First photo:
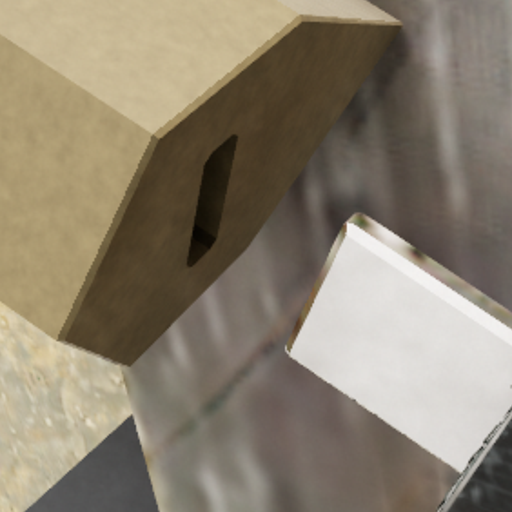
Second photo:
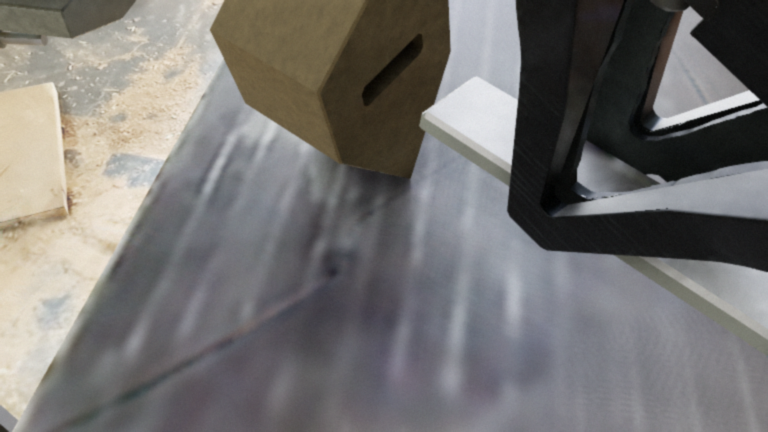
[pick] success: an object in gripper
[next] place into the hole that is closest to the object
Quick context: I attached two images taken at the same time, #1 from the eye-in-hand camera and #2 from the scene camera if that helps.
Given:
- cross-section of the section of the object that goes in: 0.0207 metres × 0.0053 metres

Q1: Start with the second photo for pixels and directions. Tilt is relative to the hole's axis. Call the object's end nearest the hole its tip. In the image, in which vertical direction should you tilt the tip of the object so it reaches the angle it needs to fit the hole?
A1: Down

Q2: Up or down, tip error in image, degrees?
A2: Up 5°

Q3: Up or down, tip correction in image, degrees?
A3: Down 5°

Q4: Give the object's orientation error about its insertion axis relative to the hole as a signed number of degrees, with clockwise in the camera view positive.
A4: 18°
